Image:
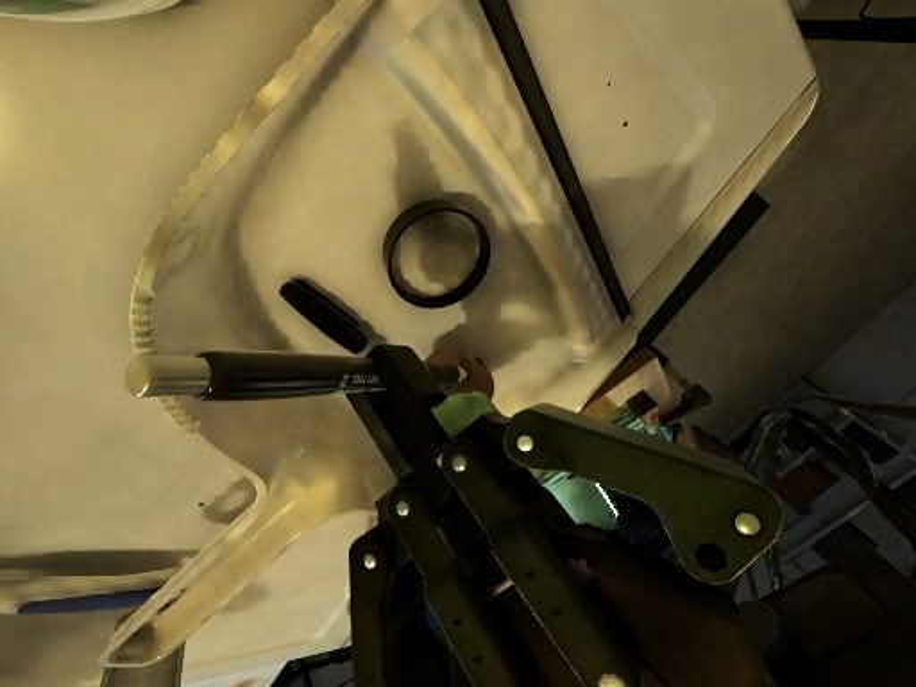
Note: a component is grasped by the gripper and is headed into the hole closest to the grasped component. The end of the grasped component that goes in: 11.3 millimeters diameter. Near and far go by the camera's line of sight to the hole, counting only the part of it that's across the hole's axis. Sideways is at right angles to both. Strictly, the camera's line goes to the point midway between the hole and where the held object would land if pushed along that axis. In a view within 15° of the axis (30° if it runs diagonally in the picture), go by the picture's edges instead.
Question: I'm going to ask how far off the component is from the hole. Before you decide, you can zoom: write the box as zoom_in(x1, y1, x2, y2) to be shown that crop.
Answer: zoom_in(370, 260, 550, 440)
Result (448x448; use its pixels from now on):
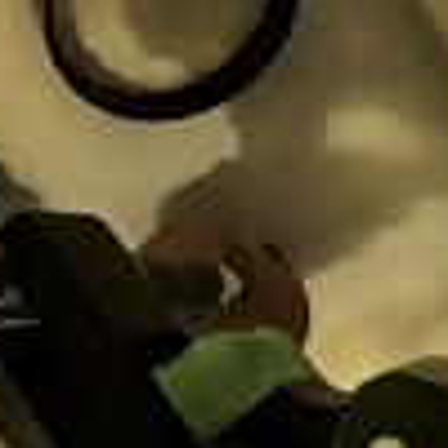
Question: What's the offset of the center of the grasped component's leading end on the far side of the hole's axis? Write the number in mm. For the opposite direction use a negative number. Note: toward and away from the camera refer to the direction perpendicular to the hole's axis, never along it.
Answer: -11
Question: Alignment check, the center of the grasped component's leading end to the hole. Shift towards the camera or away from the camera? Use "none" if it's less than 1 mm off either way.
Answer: away
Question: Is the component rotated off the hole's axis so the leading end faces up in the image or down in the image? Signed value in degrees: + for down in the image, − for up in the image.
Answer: -11
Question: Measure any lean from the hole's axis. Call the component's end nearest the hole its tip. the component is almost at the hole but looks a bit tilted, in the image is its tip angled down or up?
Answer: its tip is angled up.
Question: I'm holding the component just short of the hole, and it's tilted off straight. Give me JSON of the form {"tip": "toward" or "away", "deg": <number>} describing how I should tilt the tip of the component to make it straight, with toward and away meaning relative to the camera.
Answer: {"tip": "toward", "deg": 6}
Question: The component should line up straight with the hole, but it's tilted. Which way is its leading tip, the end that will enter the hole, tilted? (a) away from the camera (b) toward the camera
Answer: a
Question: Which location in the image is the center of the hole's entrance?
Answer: (186, 284)
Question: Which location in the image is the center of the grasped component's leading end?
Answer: (234, 284)
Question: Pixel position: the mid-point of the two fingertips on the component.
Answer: (13, 257)
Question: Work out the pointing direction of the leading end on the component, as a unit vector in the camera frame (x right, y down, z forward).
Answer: [0.38, 0.07, 0.92]
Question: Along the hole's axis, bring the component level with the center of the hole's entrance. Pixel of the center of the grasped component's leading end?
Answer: (240, 288)
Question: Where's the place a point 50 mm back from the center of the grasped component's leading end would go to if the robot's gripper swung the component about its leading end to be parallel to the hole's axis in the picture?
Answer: (119, 216)
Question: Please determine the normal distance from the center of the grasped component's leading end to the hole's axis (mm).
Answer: 12 mm
